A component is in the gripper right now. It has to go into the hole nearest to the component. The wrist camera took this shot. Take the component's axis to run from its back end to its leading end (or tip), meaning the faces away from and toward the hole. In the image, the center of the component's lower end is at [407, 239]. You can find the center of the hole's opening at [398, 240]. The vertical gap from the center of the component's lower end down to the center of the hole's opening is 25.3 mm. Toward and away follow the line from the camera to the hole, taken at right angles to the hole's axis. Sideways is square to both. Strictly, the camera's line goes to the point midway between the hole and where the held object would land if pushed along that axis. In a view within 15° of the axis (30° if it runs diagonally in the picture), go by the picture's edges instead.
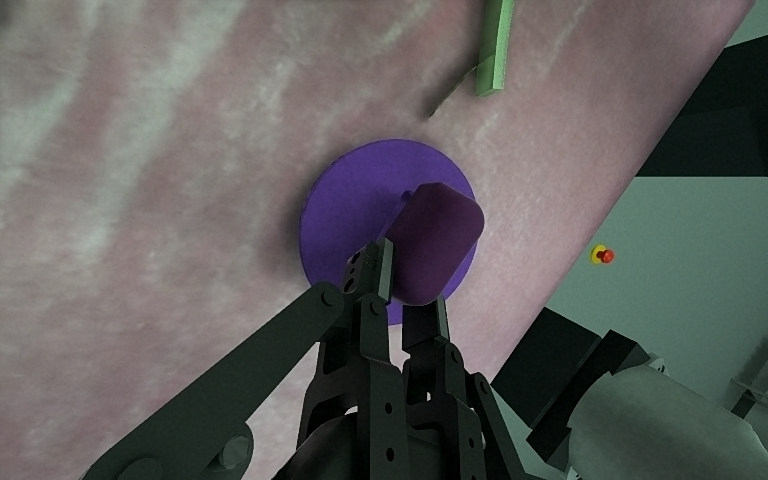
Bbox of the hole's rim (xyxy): [357, 187, 438, 289]
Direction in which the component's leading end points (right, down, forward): [-0.36, -0.16, 0.92]
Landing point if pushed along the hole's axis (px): [393, 230]
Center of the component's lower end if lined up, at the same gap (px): [414, 249]

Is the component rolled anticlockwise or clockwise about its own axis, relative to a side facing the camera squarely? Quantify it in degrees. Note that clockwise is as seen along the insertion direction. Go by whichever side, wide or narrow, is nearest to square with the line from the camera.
Clockwise, 16.9 degrees

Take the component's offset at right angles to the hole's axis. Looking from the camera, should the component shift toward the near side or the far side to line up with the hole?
Far side

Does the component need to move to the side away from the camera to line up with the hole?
Yes

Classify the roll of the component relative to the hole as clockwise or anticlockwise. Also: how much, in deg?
Clockwise, 7.7 degrees

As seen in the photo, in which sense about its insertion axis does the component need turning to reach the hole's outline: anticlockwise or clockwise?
anticlockwise

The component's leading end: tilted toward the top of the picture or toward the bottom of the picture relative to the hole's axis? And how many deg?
Down, 4.8 degrees

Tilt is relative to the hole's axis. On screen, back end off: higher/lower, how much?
Higher, 4.8°

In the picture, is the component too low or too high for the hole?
It's too high in the picture.

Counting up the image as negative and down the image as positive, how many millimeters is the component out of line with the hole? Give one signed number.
-3.5 mm
